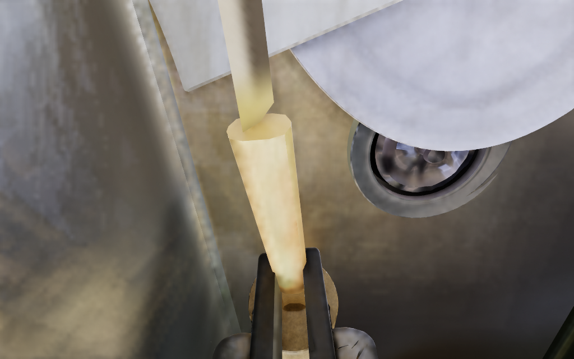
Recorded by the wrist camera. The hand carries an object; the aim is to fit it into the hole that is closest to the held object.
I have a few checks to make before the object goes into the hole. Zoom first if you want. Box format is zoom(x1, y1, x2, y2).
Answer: zoom(200, 179, 380, 359)
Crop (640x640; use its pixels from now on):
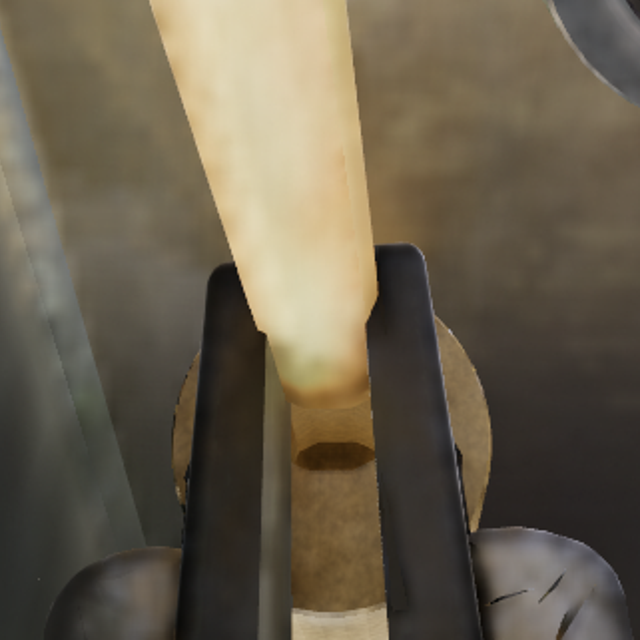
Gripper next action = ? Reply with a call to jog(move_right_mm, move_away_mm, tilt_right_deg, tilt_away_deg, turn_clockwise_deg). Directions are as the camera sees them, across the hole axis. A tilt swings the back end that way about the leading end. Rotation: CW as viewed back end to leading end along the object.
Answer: jog(-1.0, 3.4, 1, -1, 0)
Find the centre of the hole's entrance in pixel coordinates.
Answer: [329, 421]
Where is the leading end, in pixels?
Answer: [328, 363]
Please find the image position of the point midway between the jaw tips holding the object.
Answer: [323, 306]
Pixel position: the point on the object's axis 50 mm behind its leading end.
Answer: [279, 63]
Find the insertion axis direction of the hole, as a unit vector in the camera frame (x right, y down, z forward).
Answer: [0.08, 0.72, 0.69]
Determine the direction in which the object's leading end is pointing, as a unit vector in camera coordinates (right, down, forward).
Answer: [0.09, 0.73, 0.68]
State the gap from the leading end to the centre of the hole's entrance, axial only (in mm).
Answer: 27.1 mm
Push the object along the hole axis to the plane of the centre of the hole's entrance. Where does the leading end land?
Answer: [340, 446]
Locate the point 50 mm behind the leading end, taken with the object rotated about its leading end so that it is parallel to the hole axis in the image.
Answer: [287, 71]
